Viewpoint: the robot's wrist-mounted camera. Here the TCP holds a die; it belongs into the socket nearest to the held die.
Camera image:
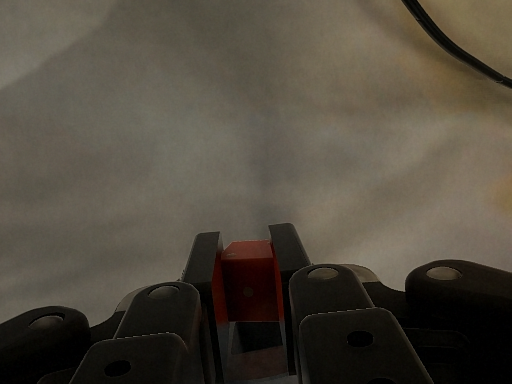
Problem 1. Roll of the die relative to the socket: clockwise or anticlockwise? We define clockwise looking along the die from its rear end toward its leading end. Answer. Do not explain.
clockwise
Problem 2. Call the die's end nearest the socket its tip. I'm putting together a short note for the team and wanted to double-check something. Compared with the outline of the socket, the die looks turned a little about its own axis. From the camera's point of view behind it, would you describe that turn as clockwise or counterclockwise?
Clockwise
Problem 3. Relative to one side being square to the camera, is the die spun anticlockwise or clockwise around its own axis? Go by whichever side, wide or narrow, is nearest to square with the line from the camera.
clockwise
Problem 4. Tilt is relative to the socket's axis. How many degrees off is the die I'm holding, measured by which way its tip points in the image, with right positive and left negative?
-6°
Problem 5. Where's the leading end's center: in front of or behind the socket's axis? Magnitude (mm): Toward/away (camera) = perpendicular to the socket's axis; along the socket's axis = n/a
0 mm
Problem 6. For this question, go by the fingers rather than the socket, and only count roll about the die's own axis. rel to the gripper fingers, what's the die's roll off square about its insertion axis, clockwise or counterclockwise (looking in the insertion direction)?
clockwise
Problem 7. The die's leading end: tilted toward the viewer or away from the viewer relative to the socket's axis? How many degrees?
0°
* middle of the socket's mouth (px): (266, 330)
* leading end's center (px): (259, 308)
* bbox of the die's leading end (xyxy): [220, 295, 295, 323]
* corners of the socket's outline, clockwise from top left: (235, 321), (297, 308), (302, 342), (230, 355)
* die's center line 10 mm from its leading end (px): (255, 272)
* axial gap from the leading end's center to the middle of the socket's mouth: 6 mm
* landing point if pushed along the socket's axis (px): (265, 331)
